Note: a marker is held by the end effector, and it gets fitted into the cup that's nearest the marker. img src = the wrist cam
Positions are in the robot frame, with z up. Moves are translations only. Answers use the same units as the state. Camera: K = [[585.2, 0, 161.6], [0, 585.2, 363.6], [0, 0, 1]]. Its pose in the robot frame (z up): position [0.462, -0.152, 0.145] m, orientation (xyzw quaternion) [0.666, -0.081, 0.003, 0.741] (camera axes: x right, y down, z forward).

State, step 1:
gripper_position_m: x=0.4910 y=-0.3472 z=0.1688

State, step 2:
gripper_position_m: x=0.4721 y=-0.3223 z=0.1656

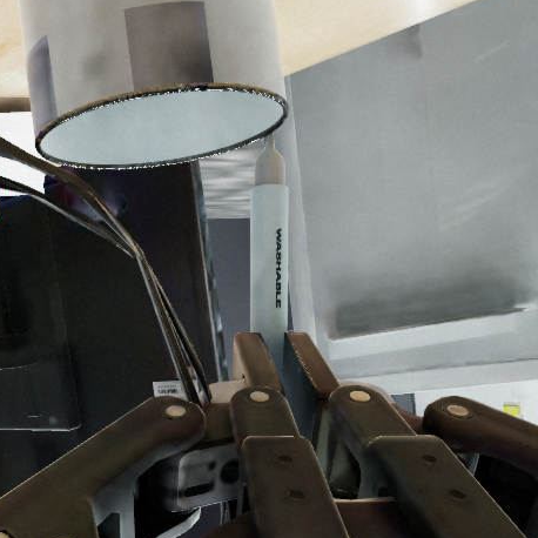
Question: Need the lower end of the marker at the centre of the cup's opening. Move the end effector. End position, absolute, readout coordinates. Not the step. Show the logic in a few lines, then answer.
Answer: Now at x=0.4721 y=-0.3223 z=0.1656
Move by x=-0.0305 y=-0.0027 z=-0.0052
x: 0.4721 - 0.0305 = 0.4416
y: -0.3223 - 0.0027 = -0.3250
z: 0.1656 - 0.0052 = 0.1604
Answer: x=0.4416 y=-0.3250 z=0.1604
